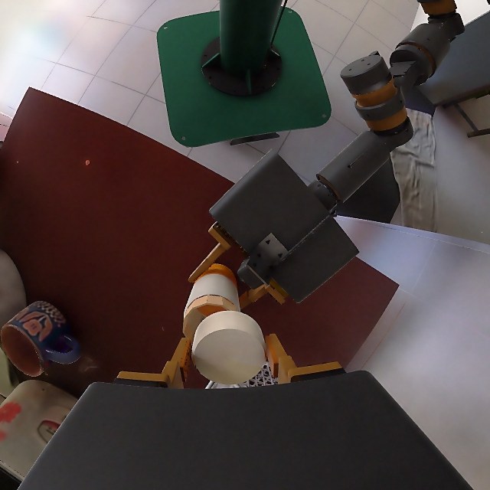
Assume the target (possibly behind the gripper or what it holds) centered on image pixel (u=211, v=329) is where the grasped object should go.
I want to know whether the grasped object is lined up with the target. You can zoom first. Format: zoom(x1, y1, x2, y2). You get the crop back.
zoom(140, 260, 300, 420)
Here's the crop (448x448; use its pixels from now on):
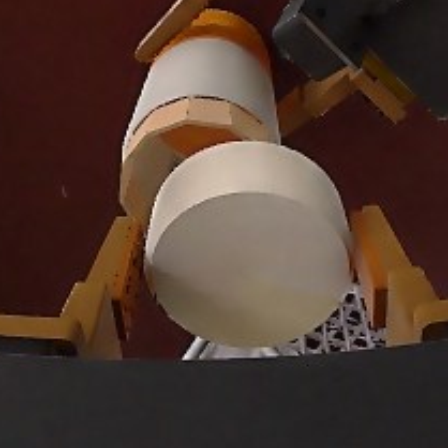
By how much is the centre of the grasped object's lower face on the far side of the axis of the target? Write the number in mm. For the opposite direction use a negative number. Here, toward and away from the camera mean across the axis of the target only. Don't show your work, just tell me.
-1.2
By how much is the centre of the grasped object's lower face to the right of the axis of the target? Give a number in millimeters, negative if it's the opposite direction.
14.0
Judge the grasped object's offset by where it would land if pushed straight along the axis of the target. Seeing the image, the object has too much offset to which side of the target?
The right
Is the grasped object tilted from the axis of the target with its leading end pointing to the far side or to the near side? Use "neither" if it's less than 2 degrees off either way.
neither
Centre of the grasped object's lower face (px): (248, 226)
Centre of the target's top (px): (199, 193)
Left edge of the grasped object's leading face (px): (152, 221)
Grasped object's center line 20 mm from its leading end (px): (249, 268)
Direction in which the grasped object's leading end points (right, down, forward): [-0.07, -0.18, 0.98]
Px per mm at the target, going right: 3.4
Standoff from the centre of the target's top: 19.4 mm
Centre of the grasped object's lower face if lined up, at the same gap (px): (195, 227)
